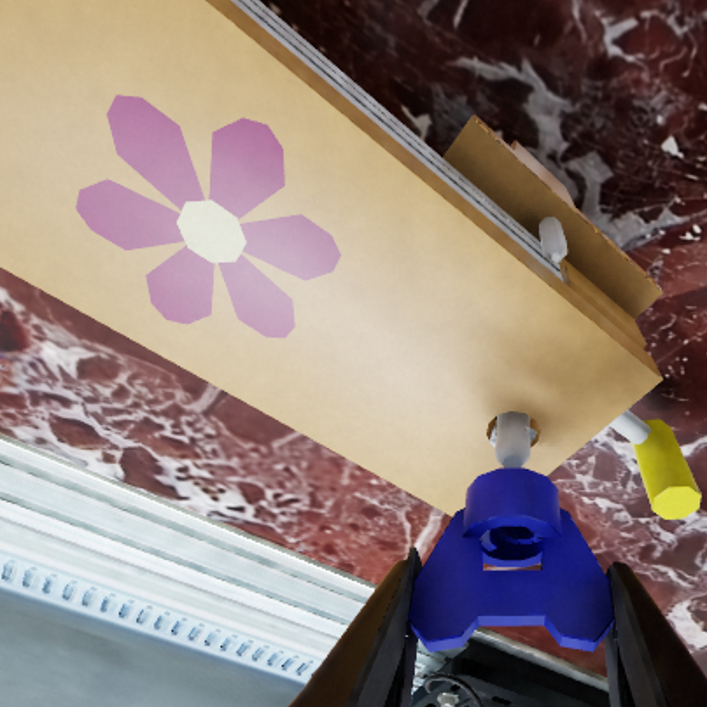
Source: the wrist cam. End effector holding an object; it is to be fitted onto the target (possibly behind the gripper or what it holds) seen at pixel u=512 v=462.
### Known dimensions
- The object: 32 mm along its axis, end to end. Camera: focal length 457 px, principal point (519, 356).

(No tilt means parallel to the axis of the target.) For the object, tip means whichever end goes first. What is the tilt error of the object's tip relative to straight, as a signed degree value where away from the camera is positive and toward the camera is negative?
-9°

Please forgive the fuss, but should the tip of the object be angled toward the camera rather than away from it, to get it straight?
No

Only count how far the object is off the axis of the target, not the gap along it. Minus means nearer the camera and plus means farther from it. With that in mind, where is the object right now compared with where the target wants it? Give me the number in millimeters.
+2 mm

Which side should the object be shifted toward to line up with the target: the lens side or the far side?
the lens side

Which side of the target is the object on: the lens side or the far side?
the far side
